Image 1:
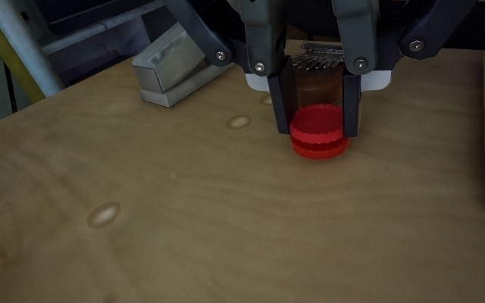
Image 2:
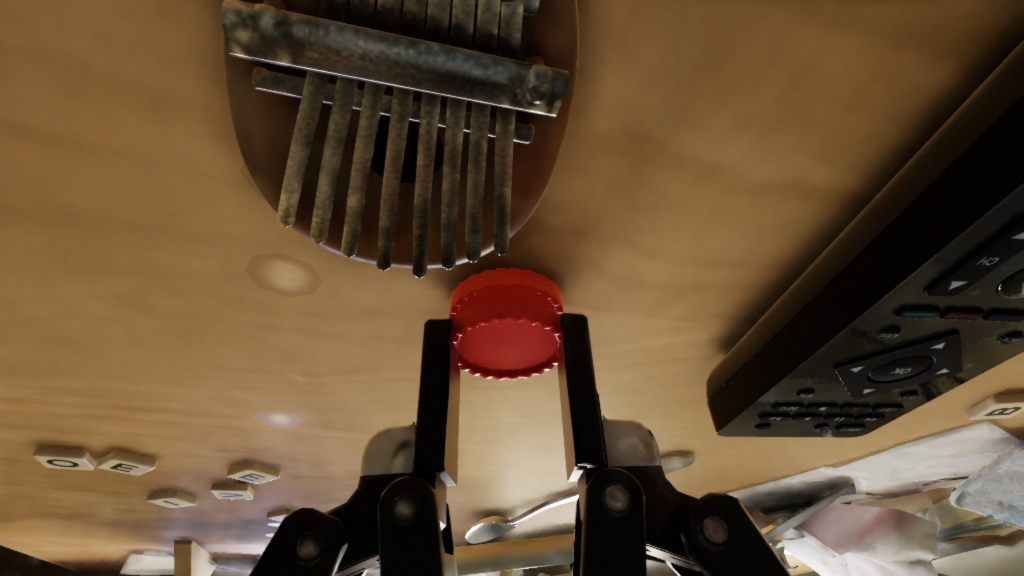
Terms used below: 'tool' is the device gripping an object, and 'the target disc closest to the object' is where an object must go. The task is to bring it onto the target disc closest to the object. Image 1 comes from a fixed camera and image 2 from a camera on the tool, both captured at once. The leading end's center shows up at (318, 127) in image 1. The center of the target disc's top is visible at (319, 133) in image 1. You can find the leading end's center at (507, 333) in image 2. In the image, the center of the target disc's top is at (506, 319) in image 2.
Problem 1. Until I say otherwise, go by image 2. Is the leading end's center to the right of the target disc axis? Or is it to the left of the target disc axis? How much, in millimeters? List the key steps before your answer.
Leading end at (507, 333), target disc at (506, 319)
Gap along the axis ≈ 4.2 mm
Pushed straight on, it lands at (506, 320)
Its miss has a component of 0.2 px to the right
Scale that way ≈ 3.6 px/mm
Offset = 0.2 / 3.6 = 0.1 mm
Answer: Right, 0.1 mm
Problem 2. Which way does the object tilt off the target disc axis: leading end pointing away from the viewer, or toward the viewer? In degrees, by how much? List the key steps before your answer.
If it were straight, the object would be seen about 58° from end-on
It's seen about 57° from end-on
Its rear end leans 58 - 57 = 1° toward the viewer, so its leading end points away from the viewer
Answer: Away, 1°
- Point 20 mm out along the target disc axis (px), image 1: (317, 101)
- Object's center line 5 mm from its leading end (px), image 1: (318, 119)
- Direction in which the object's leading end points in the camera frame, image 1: [0.19, 0.79, 0.58]
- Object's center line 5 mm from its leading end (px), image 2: (507, 349)
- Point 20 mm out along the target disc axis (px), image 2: (509, 385)
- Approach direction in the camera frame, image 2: [-0.04, -0.80, 0.60]
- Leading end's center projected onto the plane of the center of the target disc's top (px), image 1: (319, 133)
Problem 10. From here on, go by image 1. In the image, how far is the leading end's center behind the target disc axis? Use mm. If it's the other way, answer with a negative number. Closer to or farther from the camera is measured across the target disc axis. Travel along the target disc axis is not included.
-0.3
